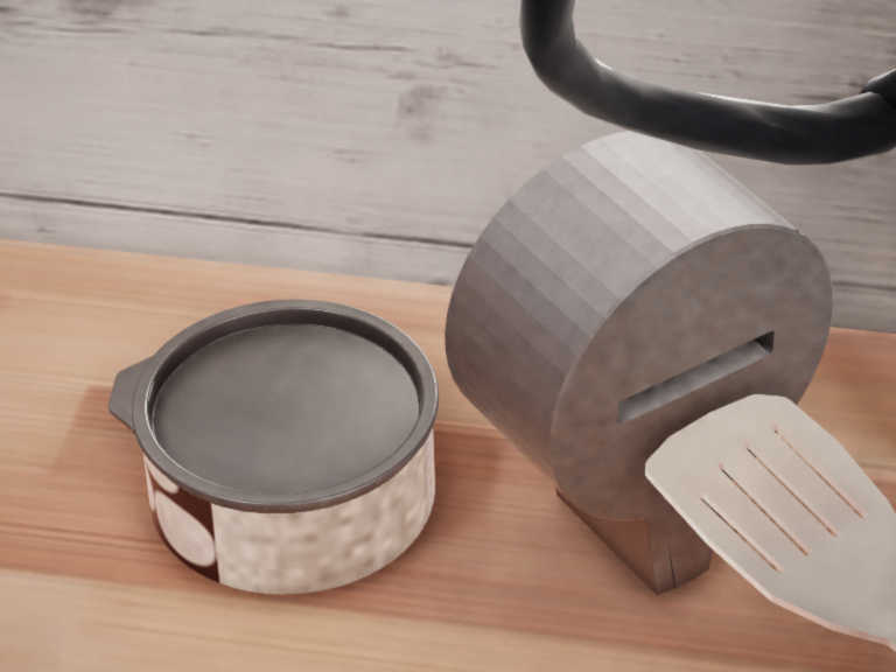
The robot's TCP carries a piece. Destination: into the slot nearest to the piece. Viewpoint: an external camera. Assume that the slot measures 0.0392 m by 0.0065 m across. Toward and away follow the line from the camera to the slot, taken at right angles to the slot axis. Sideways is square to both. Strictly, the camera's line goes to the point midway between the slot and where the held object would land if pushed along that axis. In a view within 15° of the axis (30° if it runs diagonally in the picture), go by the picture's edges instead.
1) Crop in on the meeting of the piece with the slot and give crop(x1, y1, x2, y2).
crop(416, 192, 896, 672)
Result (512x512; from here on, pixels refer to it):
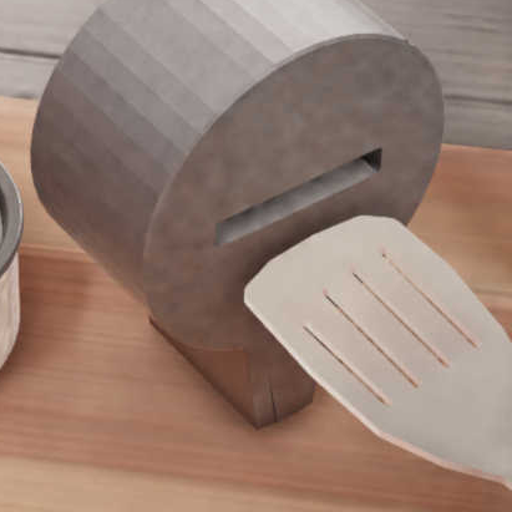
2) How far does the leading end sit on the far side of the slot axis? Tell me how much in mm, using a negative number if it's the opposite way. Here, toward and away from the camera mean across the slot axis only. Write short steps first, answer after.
Leading end at (303, 243), slot at (299, 197)
Gap along the axis ≈ 4.9 mm
Pushed straight in, it lands at (287, 229)
Its miss has a component of 12.9 px away from the camera
Scale that way ≈ 3.07 px/mm
Offset = 12.9 / 3.07 = 4.2 mm
Answer: 4.2
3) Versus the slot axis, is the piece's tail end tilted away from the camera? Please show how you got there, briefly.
If it were straight, the piece would be seen about 55° from end-on
It's seen about 58° from end-on
Its tail end leans 58 - 55 = 3° away from the camera, so its leading end points toward the camera
Answer: Yes
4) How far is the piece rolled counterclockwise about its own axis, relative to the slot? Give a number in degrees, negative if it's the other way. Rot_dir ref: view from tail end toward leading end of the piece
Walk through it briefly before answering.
Across its leading end, its midline runs from (252, 272) to (353, 215)
Matched to the slot, that would run from (252, 267) to (353, 220)
So it's rolled about 6° counterclockwise
Answer: 6
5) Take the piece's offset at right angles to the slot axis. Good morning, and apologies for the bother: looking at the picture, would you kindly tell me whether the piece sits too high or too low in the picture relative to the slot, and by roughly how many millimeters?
Too low, by 5.9 mm
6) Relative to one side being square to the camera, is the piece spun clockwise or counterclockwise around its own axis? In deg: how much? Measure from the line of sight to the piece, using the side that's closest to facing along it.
Clockwise, 28°
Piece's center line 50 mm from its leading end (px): (473, 410)
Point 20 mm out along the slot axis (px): (365, 257)
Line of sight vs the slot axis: 55°
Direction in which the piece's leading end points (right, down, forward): [-0.55, -0.58, 0.60]
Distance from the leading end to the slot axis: 7.2 mm
